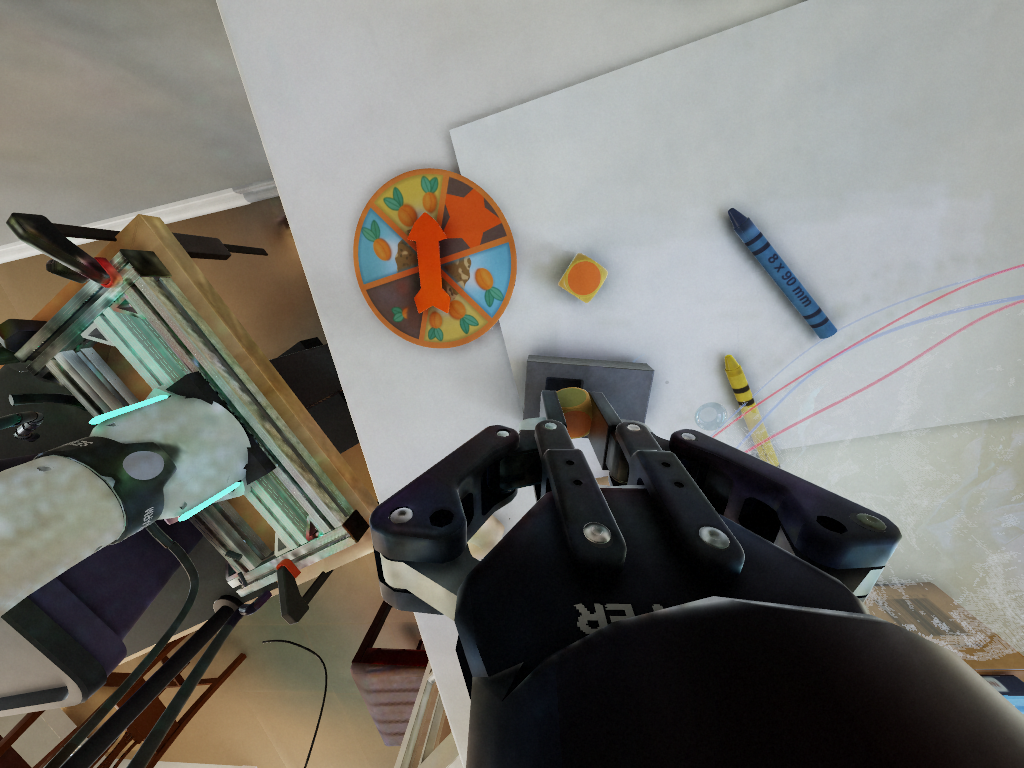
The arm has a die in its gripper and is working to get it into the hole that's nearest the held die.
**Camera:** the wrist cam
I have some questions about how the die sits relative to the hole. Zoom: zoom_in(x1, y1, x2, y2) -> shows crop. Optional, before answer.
zoom_in(520, 340, 620, 440)
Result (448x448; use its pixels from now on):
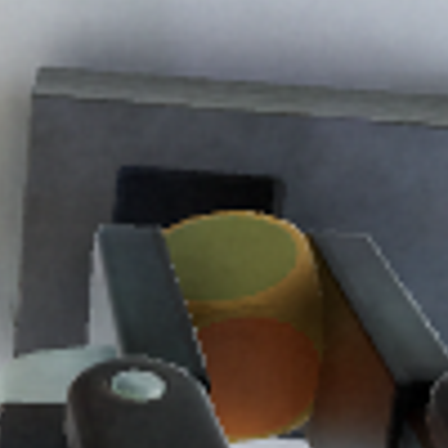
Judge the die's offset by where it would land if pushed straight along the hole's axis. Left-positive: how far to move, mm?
2.6 mm
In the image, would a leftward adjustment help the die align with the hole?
Yes
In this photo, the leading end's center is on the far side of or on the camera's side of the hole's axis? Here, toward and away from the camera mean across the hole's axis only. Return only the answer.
Camera's side
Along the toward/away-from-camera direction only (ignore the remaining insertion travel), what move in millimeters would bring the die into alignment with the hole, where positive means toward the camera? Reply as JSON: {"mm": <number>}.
{"mm": -0.9}
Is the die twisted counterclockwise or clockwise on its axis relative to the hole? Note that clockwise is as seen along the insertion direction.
Counterclockwise
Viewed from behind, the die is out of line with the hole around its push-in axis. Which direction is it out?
Counterclockwise
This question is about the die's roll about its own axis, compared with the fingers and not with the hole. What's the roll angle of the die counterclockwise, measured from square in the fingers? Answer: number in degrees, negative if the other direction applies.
13
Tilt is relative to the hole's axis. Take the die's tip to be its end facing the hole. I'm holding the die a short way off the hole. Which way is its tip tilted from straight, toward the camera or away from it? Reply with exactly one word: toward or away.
toward
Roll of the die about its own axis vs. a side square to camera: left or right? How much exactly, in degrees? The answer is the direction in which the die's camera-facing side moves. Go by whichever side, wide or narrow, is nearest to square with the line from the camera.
Right, 6°
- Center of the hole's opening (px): (193, 250)
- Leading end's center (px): (218, 278)
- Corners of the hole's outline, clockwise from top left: (117, 164), (286, 178), (267, 333), (104, 319)
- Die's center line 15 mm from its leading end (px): (238, 354)
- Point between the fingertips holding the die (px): (222, 306)
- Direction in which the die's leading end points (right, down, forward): [0.00, -0.52, 0.86]
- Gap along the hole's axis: 13.5 mm
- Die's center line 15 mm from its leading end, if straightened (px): (225, 325)
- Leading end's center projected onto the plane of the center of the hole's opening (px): (213, 241)
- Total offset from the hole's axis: 2.8 mm
